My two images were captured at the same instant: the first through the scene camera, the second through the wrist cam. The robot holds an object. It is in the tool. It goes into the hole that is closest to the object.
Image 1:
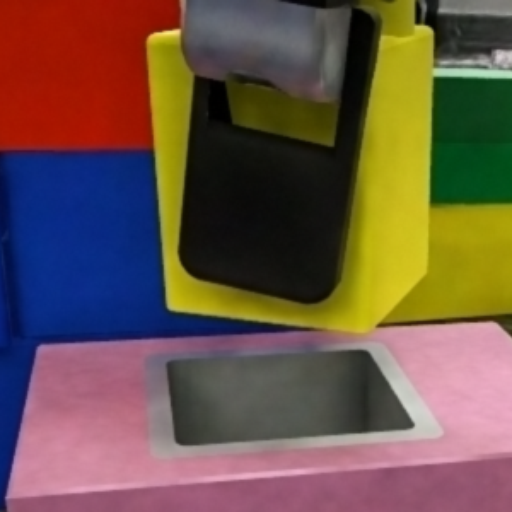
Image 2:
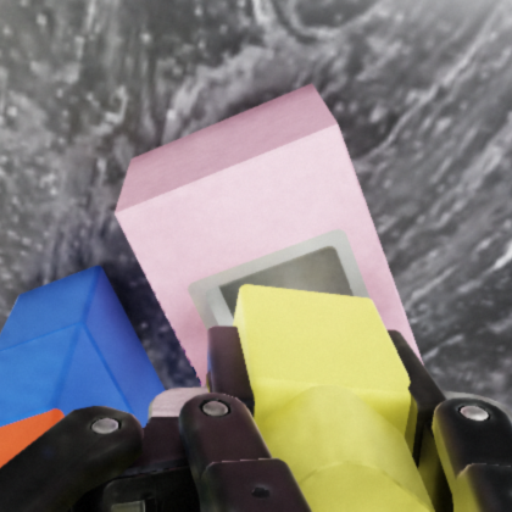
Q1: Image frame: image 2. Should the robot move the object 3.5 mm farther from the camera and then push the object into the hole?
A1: Not yet. Twist the object 30.7° counterclockwise, as seen from its tail end. Then make that move, and push it straight in.
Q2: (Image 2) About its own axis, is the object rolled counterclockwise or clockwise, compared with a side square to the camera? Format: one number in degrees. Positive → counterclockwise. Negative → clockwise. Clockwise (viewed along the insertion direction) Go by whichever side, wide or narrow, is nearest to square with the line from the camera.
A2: -23.0
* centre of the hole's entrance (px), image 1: (282, 392)
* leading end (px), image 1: (304, 289)
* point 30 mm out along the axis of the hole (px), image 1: (280, 206)
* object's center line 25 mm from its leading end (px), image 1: (300, 124)
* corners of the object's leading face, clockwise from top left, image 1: (162, 310), (252, 252), (429, 271), (368, 335)
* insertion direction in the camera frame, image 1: [-0.03, 0.92, 0.39]
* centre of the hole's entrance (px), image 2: (291, 323)
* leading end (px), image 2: (294, 347)
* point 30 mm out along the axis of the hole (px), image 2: (305, 391)
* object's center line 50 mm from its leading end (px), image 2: (333, 501)
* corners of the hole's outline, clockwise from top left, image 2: (203, 291), (334, 243), (376, 354), (252, 395)
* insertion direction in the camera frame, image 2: [0.05, -0.42, 0.91]
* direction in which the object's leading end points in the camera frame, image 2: [0.02, -0.43, 0.90]
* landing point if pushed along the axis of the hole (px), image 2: (287, 312)
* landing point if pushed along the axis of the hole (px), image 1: (304, 391)
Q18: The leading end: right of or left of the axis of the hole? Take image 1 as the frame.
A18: right
